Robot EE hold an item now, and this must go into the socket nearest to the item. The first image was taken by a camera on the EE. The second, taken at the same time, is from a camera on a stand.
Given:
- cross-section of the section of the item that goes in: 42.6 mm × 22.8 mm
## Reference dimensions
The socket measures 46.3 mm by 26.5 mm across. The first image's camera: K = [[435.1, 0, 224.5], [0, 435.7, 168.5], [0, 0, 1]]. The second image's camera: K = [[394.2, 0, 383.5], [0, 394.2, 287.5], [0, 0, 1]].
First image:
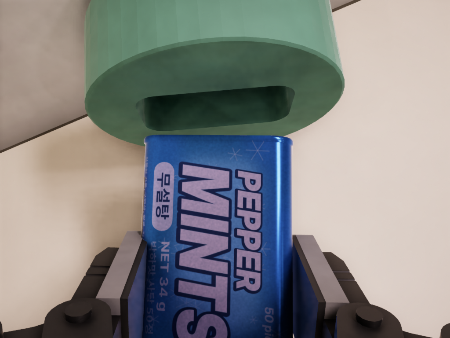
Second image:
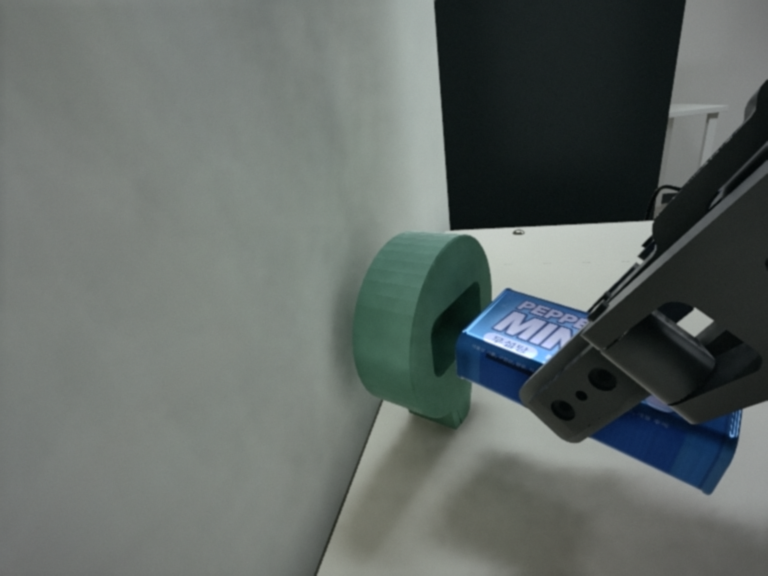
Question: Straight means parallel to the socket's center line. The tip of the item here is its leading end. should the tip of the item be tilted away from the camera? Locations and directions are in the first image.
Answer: yes

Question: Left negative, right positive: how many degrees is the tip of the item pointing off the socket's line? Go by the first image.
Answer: 7°

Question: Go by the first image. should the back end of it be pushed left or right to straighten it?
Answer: right

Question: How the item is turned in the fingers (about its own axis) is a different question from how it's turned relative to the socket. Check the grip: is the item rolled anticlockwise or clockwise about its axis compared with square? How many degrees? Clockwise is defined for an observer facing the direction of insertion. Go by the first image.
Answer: anticlockwise, 9°

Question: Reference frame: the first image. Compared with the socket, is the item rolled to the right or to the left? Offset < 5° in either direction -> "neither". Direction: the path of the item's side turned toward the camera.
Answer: left

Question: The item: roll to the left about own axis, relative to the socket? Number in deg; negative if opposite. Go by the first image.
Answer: +7
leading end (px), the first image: (220, 143)
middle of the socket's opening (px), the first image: (216, 110)
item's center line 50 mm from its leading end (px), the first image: (213, 320)
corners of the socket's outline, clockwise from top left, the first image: (131, 98), (298, 83), (286, 120), (148, 132)
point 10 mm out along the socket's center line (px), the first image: (219, 141)
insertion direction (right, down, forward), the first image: [-0.09, -0.96, 0.28]
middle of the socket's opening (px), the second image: (458, 326)
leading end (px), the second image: (484, 330)
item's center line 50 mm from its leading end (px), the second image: (623, 384)
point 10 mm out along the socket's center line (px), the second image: (481, 331)
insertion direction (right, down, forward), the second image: [-0.81, -0.14, 0.56]
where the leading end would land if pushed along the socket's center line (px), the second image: (459, 325)
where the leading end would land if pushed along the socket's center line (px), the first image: (217, 109)
